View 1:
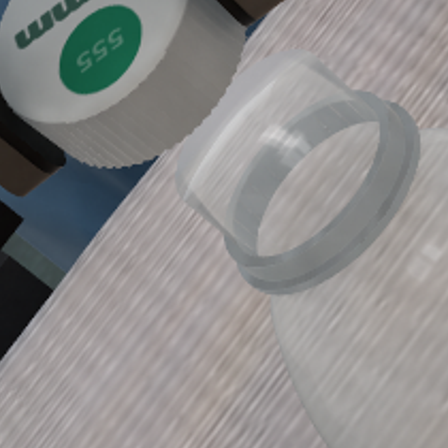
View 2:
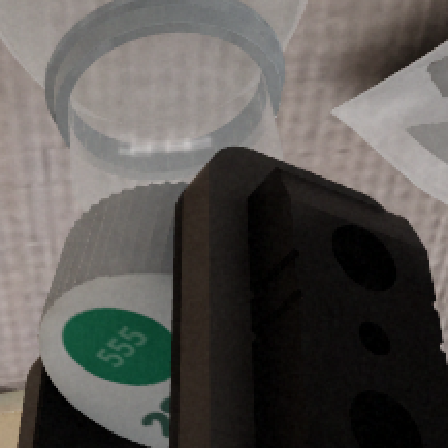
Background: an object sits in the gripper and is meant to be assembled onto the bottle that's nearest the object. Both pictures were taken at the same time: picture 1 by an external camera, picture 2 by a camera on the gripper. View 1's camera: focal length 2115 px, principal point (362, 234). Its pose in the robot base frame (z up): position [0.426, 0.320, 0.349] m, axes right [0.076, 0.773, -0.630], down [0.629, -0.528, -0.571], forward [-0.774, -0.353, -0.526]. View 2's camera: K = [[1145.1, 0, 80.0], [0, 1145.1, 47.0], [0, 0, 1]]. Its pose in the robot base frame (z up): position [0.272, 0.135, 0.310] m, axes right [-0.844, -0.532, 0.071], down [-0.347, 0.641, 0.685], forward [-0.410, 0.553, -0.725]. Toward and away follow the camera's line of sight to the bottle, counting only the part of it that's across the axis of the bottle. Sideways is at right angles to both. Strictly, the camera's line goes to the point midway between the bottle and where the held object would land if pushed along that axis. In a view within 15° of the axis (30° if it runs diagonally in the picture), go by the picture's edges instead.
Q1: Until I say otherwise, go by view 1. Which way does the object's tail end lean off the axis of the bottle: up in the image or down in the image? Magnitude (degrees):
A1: 1° down
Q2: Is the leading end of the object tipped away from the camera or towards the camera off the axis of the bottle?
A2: Away
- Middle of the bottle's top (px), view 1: (247, 126)
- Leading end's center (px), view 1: (147, 61)
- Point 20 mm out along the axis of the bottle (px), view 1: (144, 33)
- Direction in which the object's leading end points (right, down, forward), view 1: [0.50, 0.42, 0.75]
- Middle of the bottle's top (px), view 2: (178, 175)
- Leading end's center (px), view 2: (200, 279)
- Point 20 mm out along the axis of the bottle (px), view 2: (202, 314)
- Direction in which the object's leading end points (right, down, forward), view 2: [0.22, -0.62, 0.75]
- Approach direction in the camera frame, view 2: [-0.07, -0.68, 0.73]
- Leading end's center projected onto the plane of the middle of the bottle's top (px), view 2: (179, 162)
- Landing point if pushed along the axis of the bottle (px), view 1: (235, 141)
